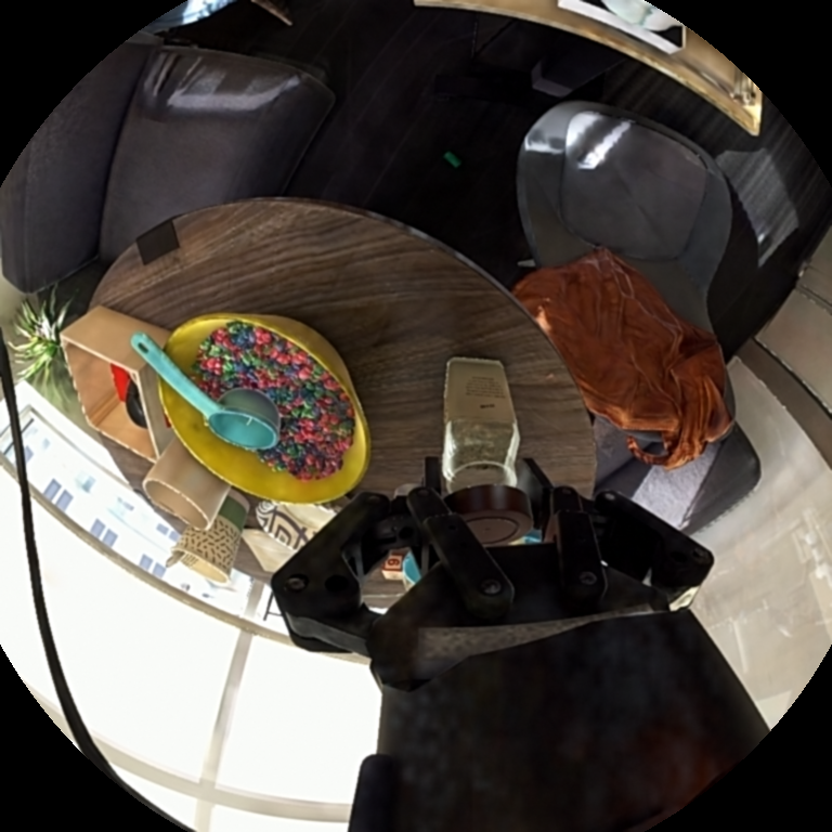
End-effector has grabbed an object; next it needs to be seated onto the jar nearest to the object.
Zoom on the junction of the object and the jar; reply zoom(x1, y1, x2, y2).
zoom(370, 380, 570, 580)
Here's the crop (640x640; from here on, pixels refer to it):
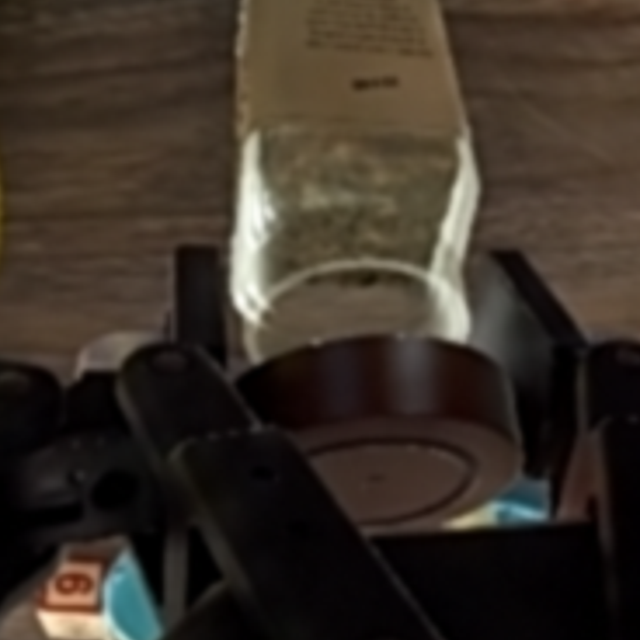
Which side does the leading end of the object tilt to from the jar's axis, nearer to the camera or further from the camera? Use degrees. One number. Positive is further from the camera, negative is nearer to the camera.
-6
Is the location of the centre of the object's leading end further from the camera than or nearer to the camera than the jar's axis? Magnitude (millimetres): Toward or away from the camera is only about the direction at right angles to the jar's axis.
10.2 mm nearer
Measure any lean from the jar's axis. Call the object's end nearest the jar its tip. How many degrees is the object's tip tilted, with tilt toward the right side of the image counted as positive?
-2°
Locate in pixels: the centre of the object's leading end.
(363,411)
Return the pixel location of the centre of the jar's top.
(357,335)
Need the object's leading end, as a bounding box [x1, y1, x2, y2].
[214, 333, 510, 473]
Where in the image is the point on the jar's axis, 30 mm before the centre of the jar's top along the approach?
(365,488)
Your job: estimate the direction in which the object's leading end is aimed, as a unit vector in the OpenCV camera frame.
[0.04, -0.71, 0.70]
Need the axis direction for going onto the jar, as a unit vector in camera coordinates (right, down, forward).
[0.08, -0.63, 0.77]
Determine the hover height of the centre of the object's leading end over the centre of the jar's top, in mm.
22.6
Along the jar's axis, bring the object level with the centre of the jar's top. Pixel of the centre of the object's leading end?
(356,297)
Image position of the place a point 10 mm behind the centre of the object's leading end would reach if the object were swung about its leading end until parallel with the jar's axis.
(366,468)
